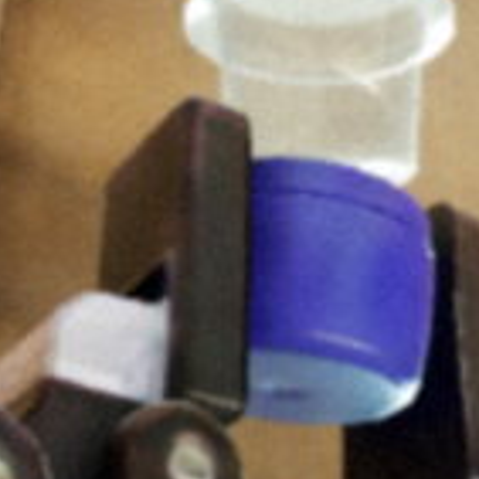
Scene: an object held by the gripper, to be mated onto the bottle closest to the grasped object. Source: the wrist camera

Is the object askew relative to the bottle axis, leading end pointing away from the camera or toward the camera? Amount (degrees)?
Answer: Away, 8 degrees
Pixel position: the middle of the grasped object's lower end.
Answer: (307, 213)
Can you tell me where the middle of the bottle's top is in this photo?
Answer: (319, 168)
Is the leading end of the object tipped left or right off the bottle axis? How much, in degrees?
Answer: Right, 6 degrees
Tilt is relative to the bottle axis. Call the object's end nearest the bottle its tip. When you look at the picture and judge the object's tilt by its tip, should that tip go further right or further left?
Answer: The tip should go further left.
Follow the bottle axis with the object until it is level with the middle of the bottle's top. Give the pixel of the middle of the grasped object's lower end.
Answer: (307, 170)
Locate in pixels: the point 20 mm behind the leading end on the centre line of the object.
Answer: (285, 374)
